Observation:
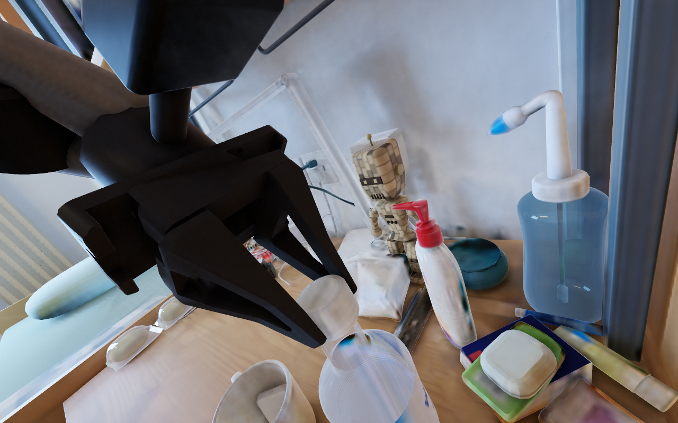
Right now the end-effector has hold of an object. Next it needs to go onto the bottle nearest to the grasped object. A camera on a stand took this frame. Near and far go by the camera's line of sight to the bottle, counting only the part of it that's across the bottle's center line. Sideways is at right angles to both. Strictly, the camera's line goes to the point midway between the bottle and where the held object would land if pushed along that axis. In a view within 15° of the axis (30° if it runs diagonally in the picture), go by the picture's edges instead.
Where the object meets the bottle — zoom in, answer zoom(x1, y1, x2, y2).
zoom(290, 280, 390, 380)
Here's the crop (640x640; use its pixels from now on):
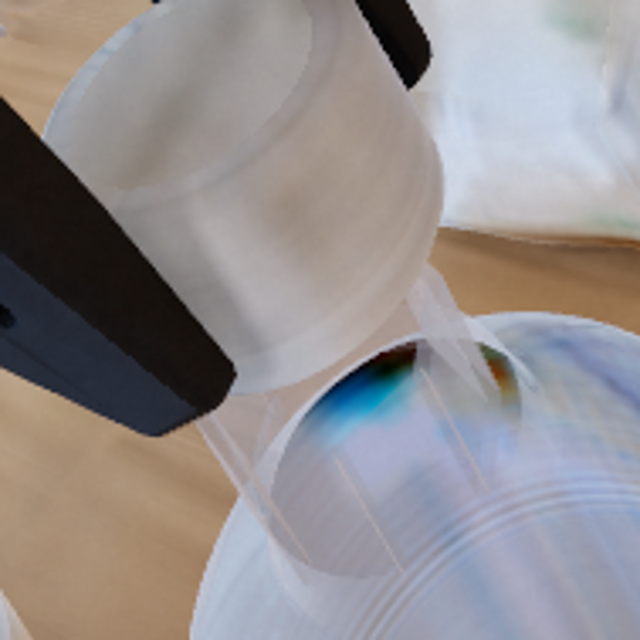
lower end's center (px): x=293, y=251
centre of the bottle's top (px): x=310, y=336
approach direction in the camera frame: [0.37, 0.85, 0.38]
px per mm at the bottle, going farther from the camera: 9.3
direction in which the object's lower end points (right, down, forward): [0.42, 0.85, 0.32]
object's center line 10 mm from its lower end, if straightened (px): x=246, y=167
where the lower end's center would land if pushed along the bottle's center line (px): x=327, y=313

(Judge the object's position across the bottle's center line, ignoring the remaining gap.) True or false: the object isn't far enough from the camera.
False

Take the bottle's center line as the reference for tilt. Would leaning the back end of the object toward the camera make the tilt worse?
No

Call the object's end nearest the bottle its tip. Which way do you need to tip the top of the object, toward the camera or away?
toward
